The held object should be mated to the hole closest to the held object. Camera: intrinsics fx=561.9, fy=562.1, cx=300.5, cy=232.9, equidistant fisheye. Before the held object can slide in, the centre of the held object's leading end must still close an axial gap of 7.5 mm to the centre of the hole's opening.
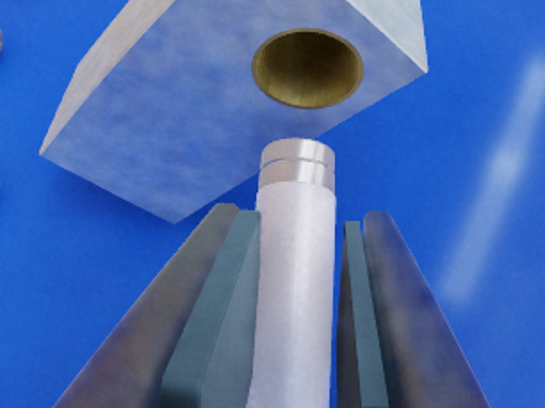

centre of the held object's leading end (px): x=298, y=147
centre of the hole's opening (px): x=307, y=71
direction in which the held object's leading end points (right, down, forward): [0.07, -0.95, 0.31]
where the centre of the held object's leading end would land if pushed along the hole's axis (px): x=302, y=114
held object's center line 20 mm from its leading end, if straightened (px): x=287, y=254
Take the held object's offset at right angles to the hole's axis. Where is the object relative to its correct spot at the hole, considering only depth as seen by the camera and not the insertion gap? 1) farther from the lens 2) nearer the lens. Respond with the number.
1
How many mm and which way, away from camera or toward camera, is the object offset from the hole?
10.3 mm away from the camera.
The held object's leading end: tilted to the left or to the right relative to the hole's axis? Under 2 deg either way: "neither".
neither
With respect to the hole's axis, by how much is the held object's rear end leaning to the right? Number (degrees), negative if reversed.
1
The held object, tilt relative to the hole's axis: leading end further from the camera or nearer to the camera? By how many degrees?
13 deg nearer
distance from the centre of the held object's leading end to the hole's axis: 10.3 mm
